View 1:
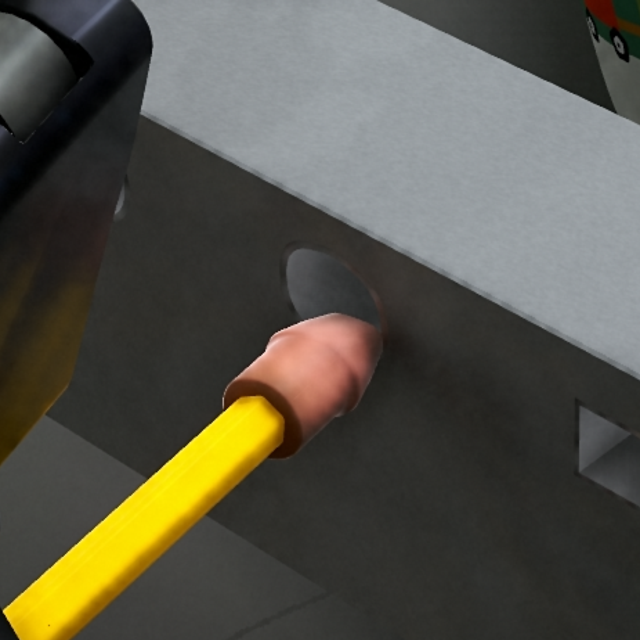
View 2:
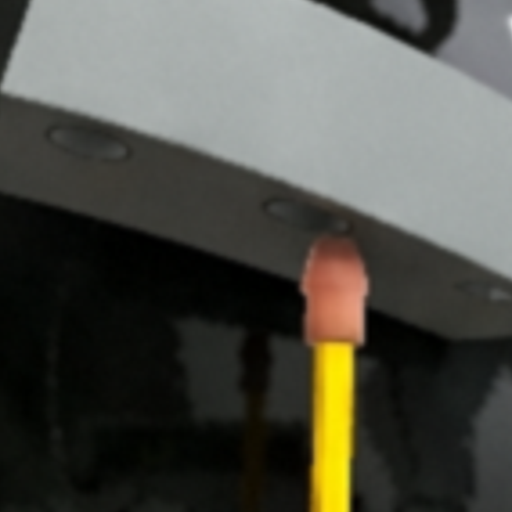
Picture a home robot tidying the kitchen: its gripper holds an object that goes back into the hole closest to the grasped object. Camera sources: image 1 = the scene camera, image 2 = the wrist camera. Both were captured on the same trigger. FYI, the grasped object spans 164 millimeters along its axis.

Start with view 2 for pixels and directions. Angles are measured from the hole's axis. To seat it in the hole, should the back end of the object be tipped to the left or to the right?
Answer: left
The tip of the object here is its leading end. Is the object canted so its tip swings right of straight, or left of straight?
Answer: Left
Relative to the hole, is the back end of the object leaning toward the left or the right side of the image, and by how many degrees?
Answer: Toward the right side, 12.4 degrees
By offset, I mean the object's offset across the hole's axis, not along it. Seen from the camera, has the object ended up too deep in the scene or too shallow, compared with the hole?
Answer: Too deep
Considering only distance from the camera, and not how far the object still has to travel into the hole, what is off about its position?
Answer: It is too far from the camera
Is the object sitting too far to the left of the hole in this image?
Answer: No
